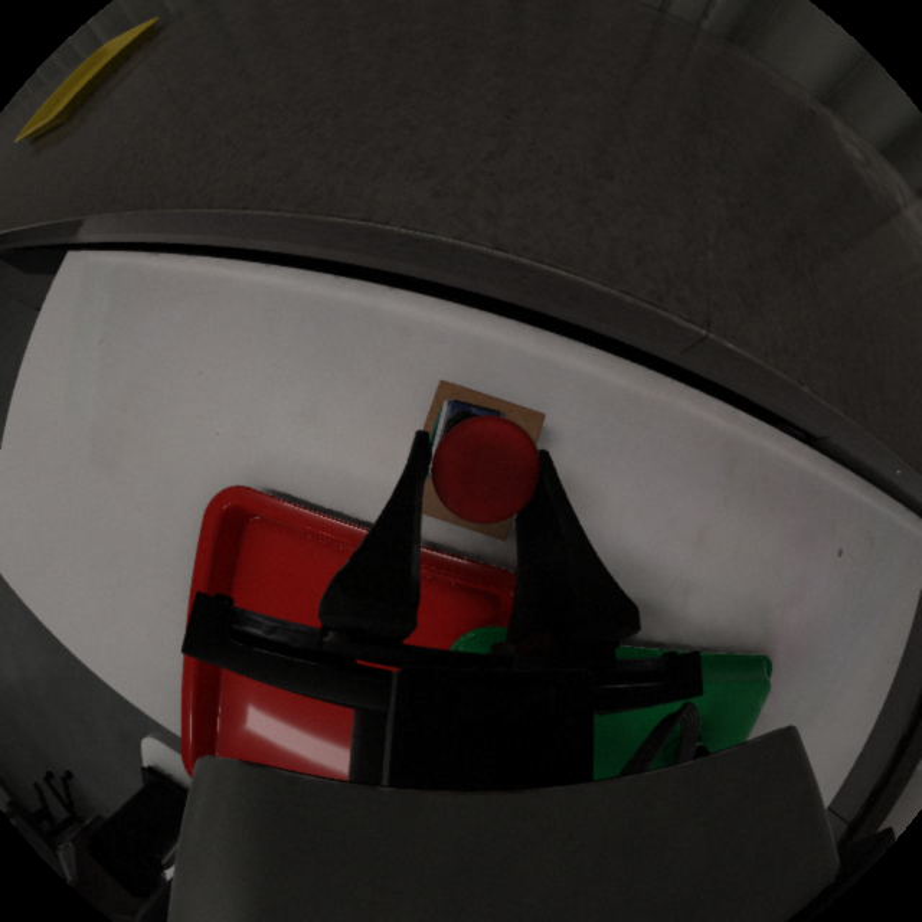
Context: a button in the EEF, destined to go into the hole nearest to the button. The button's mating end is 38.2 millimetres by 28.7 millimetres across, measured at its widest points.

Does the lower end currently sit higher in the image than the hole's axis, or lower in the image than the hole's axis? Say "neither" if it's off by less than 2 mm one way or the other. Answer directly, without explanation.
neither
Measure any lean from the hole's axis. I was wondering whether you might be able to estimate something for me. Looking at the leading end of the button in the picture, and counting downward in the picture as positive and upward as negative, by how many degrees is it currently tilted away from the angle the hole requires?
-17°
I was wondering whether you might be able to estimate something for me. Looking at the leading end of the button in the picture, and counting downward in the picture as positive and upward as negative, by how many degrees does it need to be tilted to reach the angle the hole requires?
+17°
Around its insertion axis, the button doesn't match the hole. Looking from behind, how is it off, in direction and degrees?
Counter-clockwise by 5°
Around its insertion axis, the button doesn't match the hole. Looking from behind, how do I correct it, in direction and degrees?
Clockwise by 5°
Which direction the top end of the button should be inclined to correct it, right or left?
It should be inclined to the left.
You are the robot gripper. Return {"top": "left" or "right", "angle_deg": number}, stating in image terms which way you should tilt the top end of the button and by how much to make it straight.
{"top": "left", "angle_deg": 7}
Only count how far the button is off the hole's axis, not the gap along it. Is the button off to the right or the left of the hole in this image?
The right
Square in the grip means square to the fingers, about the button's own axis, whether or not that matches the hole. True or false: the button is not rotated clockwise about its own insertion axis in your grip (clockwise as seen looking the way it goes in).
False
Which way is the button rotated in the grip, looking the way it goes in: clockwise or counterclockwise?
clockwise
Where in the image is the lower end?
[463, 439]
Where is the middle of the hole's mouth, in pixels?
[456, 446]
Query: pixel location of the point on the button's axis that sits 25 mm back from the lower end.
[469, 447]
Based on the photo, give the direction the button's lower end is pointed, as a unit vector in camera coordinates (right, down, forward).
[-0.12, -0.21, 0.97]
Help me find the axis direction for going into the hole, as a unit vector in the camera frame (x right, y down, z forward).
[0.00, 0.08, 1.00]
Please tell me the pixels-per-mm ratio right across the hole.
1.7
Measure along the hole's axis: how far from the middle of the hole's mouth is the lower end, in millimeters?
Hard to tell from nearly end-on: probably 21 to 46 mm. A look from the side would help.
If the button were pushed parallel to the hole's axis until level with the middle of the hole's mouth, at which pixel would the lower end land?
[462, 447]
